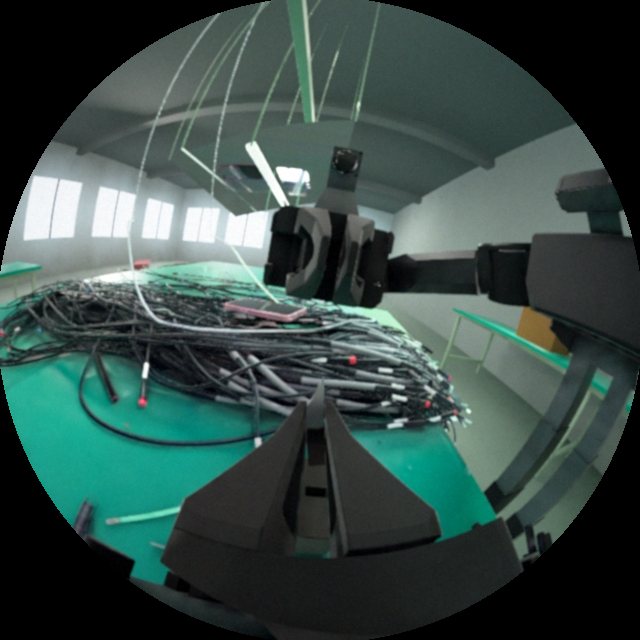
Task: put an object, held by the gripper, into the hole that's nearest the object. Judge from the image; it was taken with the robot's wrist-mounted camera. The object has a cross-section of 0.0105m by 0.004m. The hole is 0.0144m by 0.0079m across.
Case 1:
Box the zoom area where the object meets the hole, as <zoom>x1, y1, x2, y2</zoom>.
<zoom>270, 410, 380, 520</zoom>
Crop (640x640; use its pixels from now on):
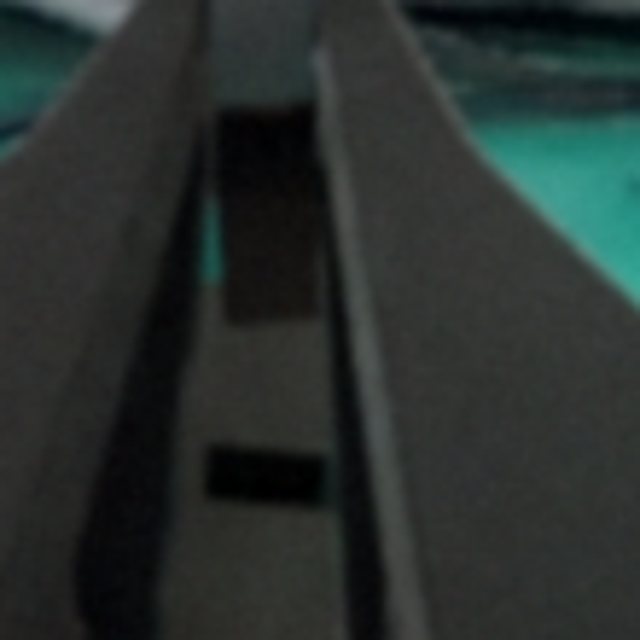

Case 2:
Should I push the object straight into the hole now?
No. Swing the object's top 10° right and 6° away from the camera, pivoting on its leading end. Twist it 7° clockwise, as seen from its top. Move the object 5 mm right and 5 mm towards the camera. Then guide it straight in.

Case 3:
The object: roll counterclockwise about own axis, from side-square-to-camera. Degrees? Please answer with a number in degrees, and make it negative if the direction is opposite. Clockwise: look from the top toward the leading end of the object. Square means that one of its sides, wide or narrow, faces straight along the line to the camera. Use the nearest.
5
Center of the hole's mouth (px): (270, 477)
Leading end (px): (273, 314)
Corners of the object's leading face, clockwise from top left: (220, 303), (322, 294), (327, 324), (223, 333)
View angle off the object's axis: 34°
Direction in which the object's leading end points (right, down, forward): [0.00, 0.95, 0.32]
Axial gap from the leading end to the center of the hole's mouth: 23 mm
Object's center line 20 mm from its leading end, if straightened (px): (312, 189)
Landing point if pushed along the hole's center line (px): (237, 426)
